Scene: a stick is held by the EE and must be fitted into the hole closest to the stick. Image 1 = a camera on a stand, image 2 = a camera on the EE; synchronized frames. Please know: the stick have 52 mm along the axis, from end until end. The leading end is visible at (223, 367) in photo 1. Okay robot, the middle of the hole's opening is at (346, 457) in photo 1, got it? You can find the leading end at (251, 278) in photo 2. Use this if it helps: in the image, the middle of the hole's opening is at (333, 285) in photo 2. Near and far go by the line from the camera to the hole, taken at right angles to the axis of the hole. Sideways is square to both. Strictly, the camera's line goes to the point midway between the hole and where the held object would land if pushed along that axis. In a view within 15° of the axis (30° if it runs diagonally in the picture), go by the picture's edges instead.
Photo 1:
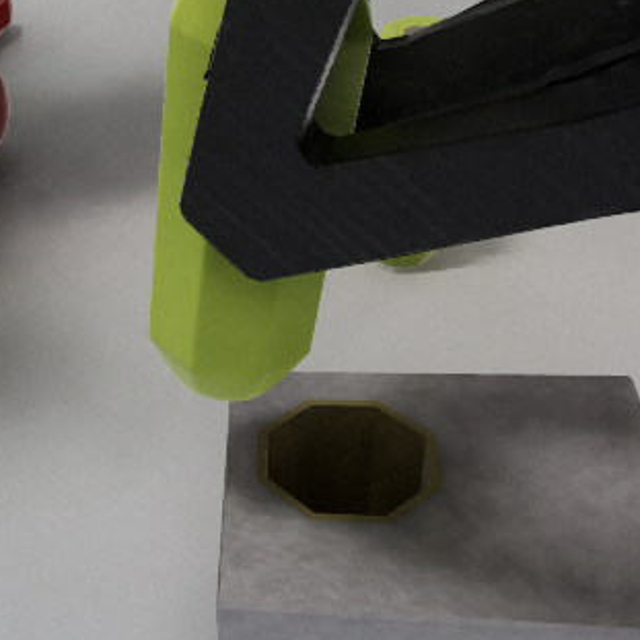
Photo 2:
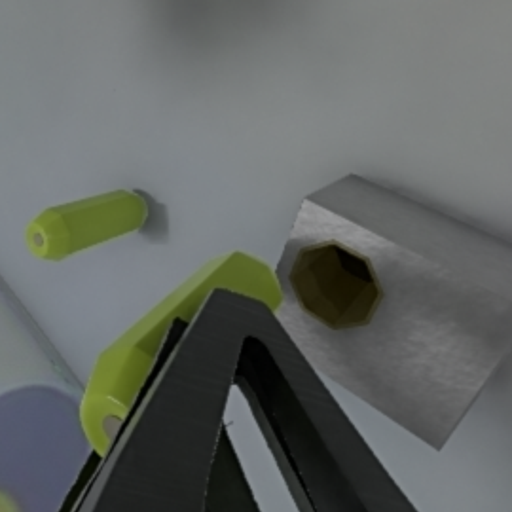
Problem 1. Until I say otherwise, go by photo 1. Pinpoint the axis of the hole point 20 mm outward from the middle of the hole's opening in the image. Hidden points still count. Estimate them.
(352, 333)

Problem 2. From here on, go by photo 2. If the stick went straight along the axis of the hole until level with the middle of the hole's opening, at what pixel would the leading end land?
(280, 259)

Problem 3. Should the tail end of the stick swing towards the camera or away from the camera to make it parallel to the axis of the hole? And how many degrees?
1° away

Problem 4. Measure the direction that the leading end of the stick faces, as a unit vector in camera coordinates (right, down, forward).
[0.48, -0.28, 0.83]

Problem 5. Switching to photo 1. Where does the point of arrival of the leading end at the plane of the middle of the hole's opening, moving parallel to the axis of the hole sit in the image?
(227, 458)

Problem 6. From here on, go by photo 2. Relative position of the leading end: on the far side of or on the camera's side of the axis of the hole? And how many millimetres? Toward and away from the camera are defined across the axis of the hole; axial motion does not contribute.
6.7 mm to the far side

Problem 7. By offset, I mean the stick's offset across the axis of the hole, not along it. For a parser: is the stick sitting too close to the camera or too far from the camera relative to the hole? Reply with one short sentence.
It is too far from the camera.

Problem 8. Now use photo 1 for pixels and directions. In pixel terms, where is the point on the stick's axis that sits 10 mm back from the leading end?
(232, 302)

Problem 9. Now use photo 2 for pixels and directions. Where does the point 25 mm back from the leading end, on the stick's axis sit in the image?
(202, 334)

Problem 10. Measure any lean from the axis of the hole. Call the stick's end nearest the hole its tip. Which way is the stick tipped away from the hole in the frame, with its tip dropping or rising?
rising

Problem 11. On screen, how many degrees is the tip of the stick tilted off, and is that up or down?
8°, up

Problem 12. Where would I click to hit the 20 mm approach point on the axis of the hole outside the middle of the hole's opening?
(301, 318)

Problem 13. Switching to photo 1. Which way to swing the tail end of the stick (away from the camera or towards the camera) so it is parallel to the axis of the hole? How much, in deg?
2° away
